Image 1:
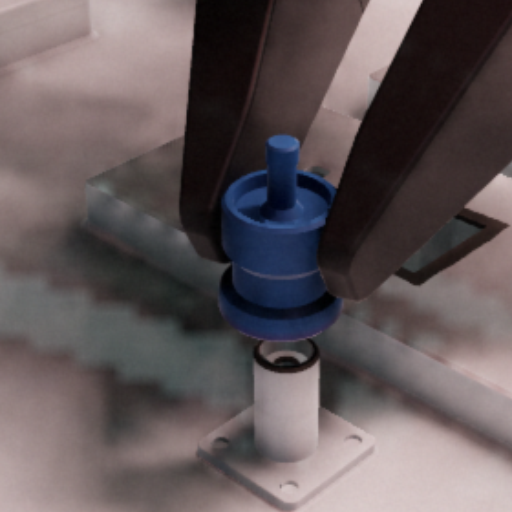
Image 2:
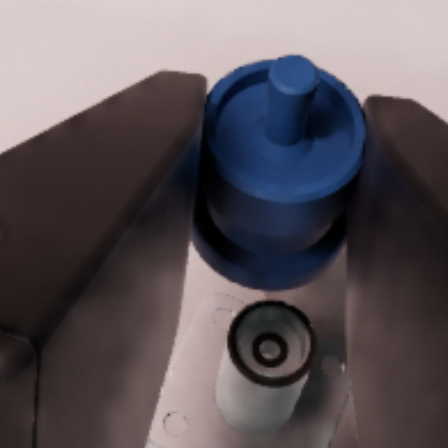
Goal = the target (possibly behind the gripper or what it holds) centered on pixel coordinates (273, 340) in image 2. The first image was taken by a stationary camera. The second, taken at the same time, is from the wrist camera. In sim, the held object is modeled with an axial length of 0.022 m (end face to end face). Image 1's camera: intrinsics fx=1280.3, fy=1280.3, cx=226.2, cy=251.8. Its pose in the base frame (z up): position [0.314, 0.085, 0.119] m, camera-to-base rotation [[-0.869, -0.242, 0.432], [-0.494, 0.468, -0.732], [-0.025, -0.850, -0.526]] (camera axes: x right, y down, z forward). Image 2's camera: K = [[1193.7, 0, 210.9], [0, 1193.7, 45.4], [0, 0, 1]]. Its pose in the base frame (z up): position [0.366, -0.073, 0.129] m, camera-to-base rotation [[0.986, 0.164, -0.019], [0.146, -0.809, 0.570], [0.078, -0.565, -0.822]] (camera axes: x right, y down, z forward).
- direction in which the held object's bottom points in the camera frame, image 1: [0.02, 0.82, 0.57]
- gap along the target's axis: 11 mm
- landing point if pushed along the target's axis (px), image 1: (281, 384)
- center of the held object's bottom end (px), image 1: (280, 305)
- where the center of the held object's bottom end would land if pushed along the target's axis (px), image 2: (253, 271)
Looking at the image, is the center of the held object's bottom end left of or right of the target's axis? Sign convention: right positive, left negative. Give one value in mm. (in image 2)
-4
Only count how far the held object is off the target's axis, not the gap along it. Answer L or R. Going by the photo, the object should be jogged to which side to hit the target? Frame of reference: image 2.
R
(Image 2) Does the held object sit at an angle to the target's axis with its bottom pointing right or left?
right
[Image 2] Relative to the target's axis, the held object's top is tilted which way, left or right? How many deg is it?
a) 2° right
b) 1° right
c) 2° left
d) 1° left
c
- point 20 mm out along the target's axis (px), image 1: (286, 212)
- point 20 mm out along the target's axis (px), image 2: (303, 248)
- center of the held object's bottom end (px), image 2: (267, 217)
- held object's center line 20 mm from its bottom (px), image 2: (291, 87)
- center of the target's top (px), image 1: (286, 349)
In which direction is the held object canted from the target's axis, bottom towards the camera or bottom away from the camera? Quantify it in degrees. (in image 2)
towards, 2°
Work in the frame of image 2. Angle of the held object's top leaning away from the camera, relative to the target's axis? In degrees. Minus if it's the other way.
2
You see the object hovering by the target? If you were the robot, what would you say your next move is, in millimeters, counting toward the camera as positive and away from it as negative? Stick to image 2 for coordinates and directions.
+6 mm
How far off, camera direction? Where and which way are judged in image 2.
6 mm too far from the camera.
